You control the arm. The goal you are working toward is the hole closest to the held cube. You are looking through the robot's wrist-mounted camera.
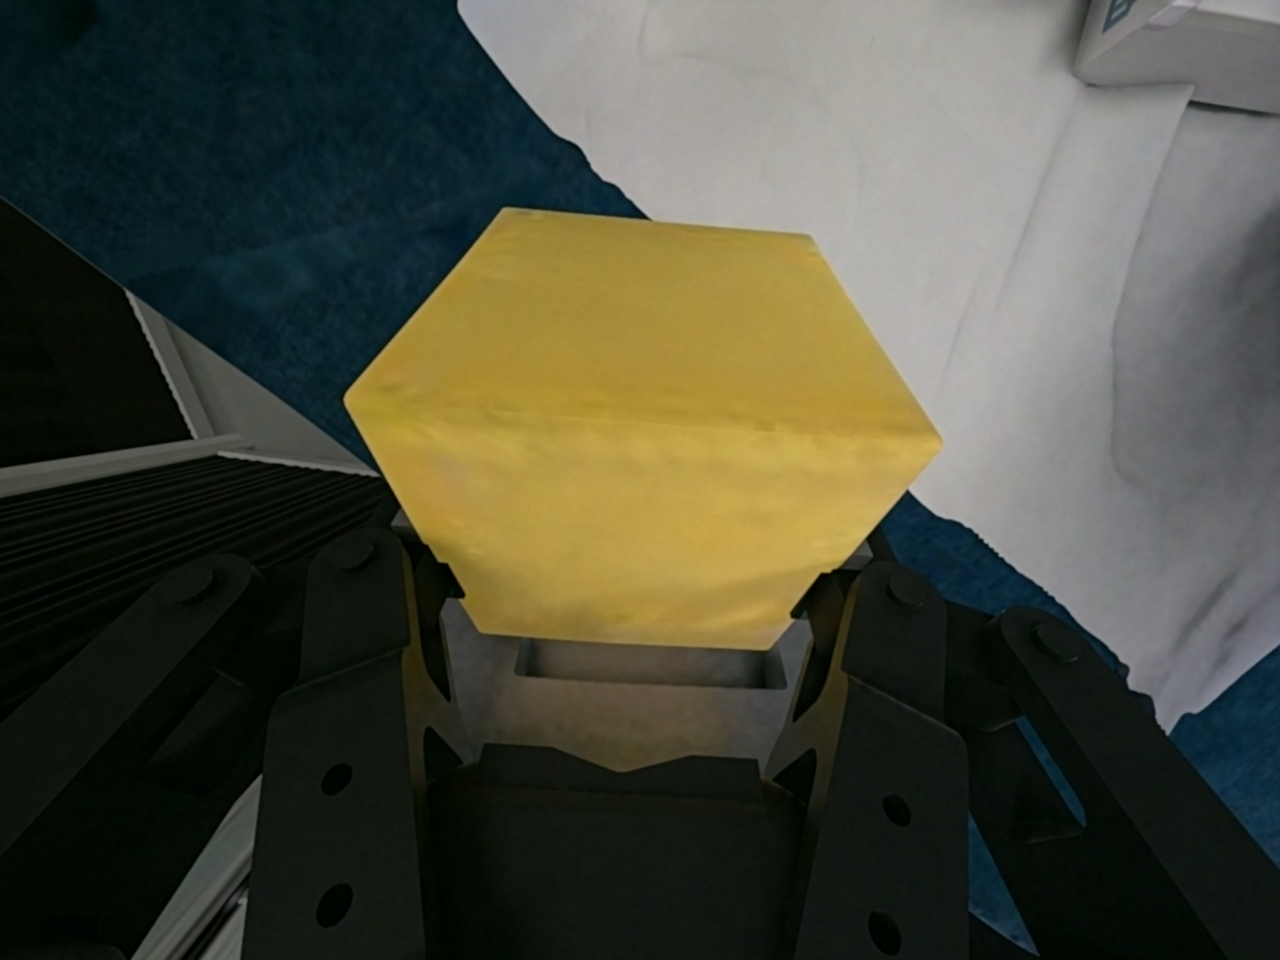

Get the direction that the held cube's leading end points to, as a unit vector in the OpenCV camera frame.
[-0.07, 0.66, 0.75]

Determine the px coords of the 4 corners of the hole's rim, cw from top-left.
(560, 489), (744, 502), (789, 693), (512, 676)

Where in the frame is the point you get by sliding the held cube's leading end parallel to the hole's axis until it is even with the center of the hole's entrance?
(628, 579)

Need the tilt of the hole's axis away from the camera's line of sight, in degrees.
37°

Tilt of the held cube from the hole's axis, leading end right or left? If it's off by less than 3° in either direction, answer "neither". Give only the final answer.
neither

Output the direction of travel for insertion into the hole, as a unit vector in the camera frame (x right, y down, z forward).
[-0.07, 0.76, 0.65]

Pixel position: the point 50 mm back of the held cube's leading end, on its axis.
(645, 386)

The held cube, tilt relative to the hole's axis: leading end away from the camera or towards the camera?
away

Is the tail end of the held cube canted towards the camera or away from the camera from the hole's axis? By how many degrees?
towards, 8°

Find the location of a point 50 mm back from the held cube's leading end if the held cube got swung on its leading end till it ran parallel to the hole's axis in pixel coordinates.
(645, 368)

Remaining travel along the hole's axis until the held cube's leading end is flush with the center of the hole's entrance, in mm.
26.1 mm

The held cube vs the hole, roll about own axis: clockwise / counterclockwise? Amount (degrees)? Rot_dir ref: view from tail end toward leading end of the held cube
0°

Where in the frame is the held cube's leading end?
(632, 525)

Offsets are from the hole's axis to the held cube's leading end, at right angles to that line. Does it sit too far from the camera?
No.

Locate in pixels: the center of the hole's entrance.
(652, 571)

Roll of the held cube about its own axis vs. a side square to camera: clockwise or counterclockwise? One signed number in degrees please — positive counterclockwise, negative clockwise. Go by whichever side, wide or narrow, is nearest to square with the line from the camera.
+1
